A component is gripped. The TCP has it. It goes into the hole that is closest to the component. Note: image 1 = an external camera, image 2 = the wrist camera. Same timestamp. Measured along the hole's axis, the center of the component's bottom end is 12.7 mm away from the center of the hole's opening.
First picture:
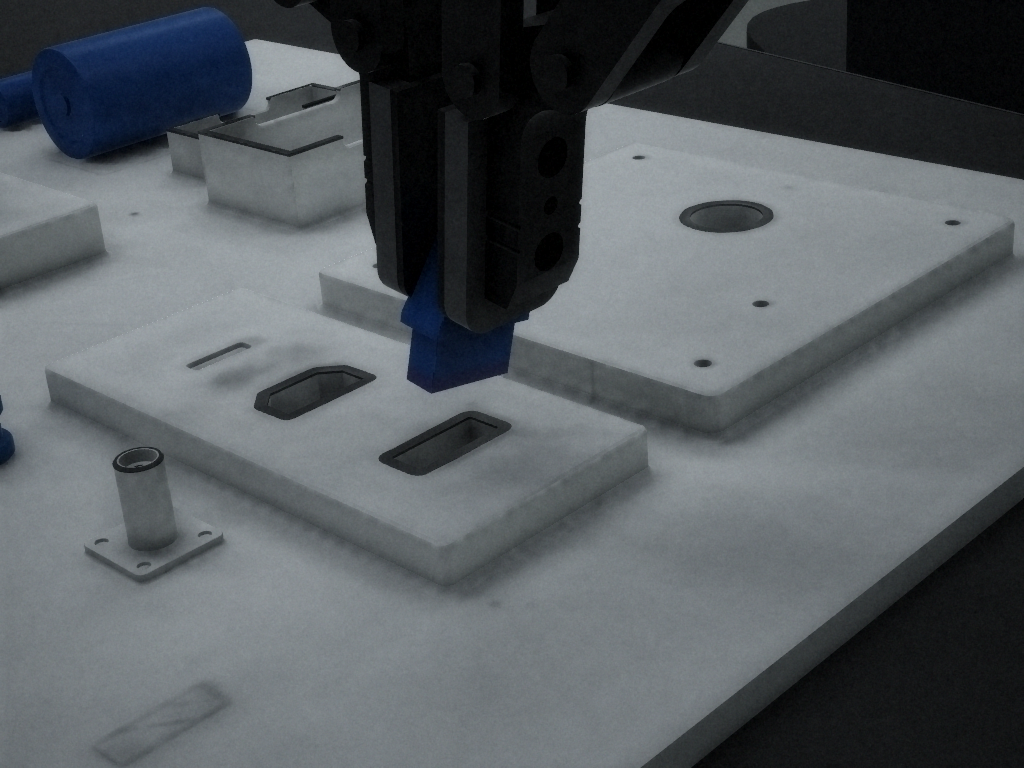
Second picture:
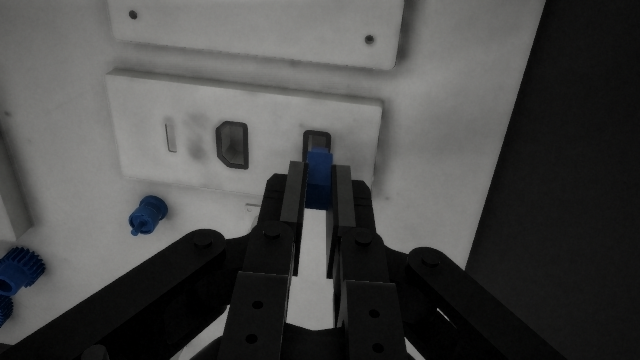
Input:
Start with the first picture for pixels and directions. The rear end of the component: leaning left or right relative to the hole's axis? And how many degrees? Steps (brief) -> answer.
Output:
Leading end at [457, 375]
10 mm back along its center line: [465, 322]
If it were straight, that would be at [452, 322]
The difference has a component of 12.5 px right
At about 5.95 px/mm, that's 12.5 / 5.95 = 2.1 mm
Its rear end leans asin(2.1 / 10) = 12° that way, so its leading end points left
=> 12 degrees right
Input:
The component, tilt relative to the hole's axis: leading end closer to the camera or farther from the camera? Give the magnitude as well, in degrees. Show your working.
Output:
Leading end at [457, 375]
10 mm back along its center line: [465, 322]
If it were straight, that would be at [452, 322]
The difference has a component of 0.0 px farther from the camera
At about 2.33 px/mm, that's 0.0 / 2.33 = 0.0 mm
Its rear end leans asin(0.0 / 10) = 0° that way
=> 0 degrees
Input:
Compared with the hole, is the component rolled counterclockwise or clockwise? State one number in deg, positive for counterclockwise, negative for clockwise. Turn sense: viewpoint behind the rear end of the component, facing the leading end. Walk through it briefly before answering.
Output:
Across its leading end, its midline runs from [445, 368] to [470, 383]
Matched to the hole, that would run from [444, 368] to [470, 383]
So it's rolled about 2° clockwise
=> -2
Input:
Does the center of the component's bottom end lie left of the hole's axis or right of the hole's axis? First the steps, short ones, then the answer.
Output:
Leading end at [457, 375], hole at [445, 442]
Gap along the axis ≈ 12.7 mm
Pushed straight in, it lands at [463, 442]
Its miss has a component of 18.2 px right
Scale that way ≈ 5.75 px/mm
Offset = 18.2 / 5.75 = 3.2 mm
=> right
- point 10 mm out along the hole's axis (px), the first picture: [440, 390]
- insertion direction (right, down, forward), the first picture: [0.07, 0.90, 0.43]
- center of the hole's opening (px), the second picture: [316, 156]
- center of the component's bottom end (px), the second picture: [317, 168]
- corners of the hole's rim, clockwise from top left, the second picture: [308, 134], [326, 136], [323, 176], [306, 174]
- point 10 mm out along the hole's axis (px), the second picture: [312, 167]
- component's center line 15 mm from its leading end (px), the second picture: [317, 183]
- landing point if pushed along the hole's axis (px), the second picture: [322, 153]
